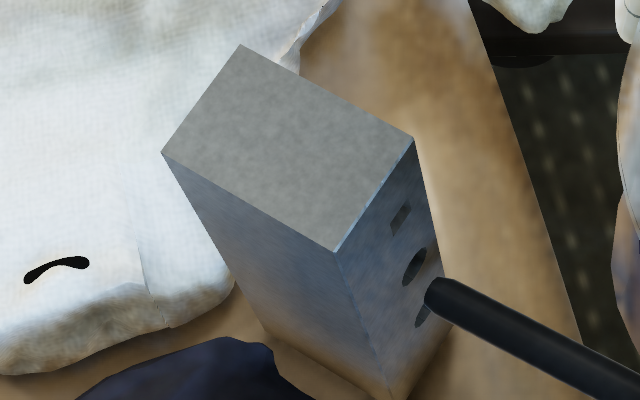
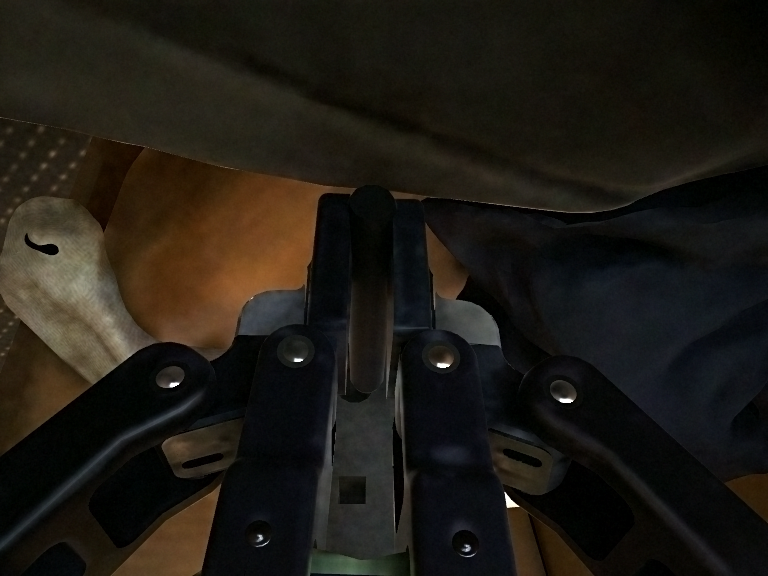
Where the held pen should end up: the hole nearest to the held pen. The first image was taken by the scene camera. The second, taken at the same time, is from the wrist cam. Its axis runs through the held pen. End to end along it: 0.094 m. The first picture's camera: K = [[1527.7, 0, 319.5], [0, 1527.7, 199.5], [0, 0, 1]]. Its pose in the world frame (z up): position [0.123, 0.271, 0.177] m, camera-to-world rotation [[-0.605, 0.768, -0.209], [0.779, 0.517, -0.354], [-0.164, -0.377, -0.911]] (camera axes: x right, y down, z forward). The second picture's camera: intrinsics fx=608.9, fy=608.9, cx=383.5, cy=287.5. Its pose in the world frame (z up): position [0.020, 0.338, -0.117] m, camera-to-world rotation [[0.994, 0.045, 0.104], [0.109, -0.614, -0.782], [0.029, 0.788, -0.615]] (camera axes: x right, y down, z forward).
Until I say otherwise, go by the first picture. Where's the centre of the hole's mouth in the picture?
(414, 266)
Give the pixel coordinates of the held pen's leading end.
(433, 291)
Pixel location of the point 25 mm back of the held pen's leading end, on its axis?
(511, 331)
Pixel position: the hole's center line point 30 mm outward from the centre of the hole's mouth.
(507, 320)
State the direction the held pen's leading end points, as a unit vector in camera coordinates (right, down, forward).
[-0.80, -0.40, 0.45]
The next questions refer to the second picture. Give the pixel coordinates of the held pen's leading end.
(366, 380)
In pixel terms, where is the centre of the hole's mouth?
(354, 386)
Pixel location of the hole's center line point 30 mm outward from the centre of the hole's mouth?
(355, 339)
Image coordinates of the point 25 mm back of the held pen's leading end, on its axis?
(367, 348)
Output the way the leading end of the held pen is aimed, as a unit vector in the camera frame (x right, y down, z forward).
[-0.04, 0.51, 0.86]
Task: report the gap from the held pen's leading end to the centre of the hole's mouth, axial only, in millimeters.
9
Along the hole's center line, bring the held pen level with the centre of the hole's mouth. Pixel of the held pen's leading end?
(366, 393)
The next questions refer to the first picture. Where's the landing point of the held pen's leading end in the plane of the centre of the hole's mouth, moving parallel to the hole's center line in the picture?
(405, 275)
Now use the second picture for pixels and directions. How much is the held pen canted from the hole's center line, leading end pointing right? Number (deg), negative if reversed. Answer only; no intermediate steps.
0
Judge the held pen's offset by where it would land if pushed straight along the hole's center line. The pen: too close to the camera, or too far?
Too close
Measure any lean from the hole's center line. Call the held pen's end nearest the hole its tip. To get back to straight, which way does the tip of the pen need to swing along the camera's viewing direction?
Toward the camera
